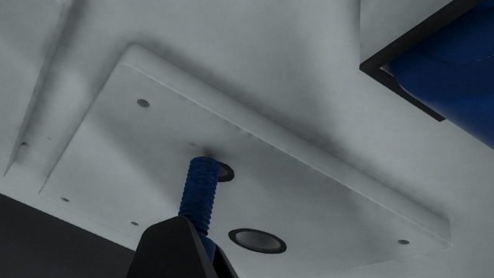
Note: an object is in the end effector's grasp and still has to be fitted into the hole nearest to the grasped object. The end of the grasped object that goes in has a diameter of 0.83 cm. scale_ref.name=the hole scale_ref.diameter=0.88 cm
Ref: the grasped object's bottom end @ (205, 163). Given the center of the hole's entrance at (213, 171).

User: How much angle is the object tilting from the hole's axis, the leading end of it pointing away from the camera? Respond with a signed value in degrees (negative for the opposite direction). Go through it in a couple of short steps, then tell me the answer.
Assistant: Leading end at (205, 163)
10 mm back along its center line: (197, 198)
If it were straight, that would be at (195, 197)
The difference has a component of 0.3 px farther from the camera
At about 1.63 px/mm, that's 0.3 / 1.63 = 0.2 mm
Its tail end leans asin(0.2 / 10) = 1° that way, so its leading end points closer to the camera
=> -1
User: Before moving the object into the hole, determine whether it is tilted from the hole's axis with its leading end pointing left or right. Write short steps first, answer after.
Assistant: Leading end at (205, 163)
10 mm back along its center line: (197, 198)
If it were straight, that would be at (195, 197)
The difference has a component of 2.5 px right
At about 3.92 px/mm, that's 2.5 / 3.92 = 0.6 mm
Its tail end leans asin(0.6 / 10) = 3° that way, so its leading end points left
=> Left
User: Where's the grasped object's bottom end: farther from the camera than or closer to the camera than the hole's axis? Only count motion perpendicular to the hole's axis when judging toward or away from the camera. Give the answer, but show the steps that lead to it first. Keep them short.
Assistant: Leading end at (205, 163), hole at (213, 171)
Gap along the axis ≈ 3.4 mm
Pushed straight in, it lands at (208, 152)
Its miss has a component of 16.3 px closer to the camera
Scale that way ≈ 1.71 px/mm
Offset = 16.3 / 1.71 = 9.5 mm
=> Closer
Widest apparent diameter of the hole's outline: 30 px
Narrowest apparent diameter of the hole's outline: 14 px
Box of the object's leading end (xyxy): [190, 155, 220, 171]
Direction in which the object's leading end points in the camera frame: [0.17, -0.75, 0.64]
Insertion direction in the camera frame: [0.23, -0.72, 0.65]
